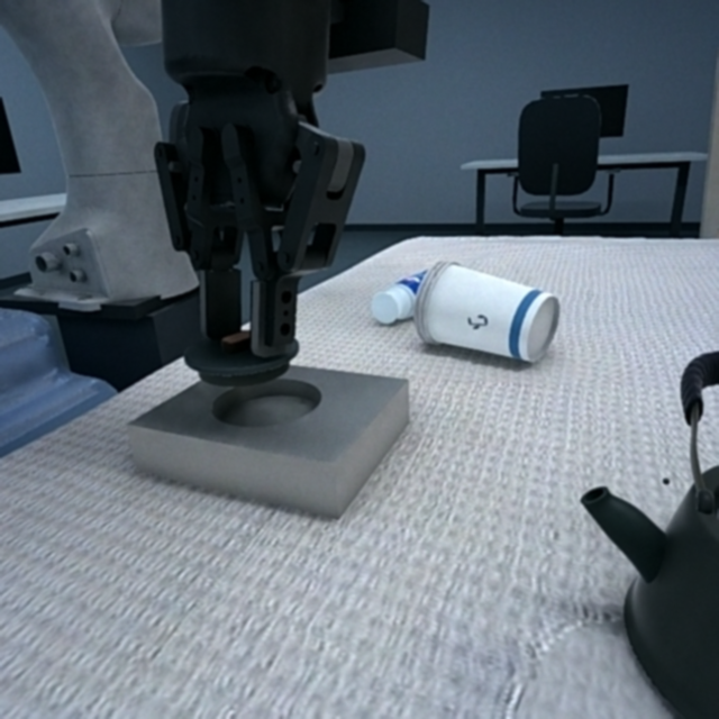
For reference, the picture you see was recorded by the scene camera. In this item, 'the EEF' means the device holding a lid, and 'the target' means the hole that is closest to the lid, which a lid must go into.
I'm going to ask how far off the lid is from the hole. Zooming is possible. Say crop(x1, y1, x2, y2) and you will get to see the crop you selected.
crop(120, 250, 370, 500)
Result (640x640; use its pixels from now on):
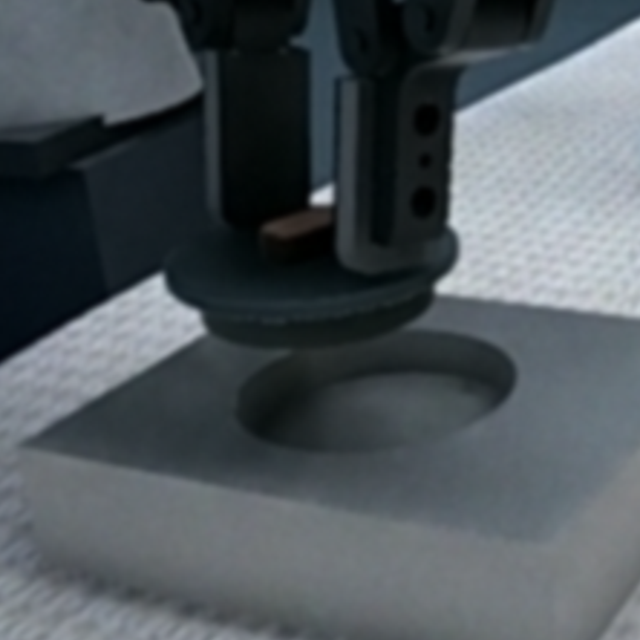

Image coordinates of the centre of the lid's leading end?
[319, 303]

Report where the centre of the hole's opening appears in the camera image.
[376, 385]

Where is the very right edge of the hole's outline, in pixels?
[515, 366]

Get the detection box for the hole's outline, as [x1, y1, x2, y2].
[233, 329, 517, 453]

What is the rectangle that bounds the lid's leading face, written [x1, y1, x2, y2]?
[200, 263, 435, 351]

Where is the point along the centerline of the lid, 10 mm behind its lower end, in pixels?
[314, 259]

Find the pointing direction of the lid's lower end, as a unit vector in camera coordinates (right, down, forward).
[0.03, 0.93, 0.36]

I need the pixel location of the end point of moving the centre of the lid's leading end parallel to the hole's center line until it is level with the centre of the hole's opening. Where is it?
[333, 405]

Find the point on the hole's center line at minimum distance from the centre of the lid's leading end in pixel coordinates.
[364, 286]

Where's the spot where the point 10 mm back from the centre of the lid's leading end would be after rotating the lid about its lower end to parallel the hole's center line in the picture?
[313, 259]

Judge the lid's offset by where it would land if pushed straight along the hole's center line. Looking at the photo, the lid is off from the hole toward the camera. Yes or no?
Yes

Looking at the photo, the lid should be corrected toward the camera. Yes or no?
No
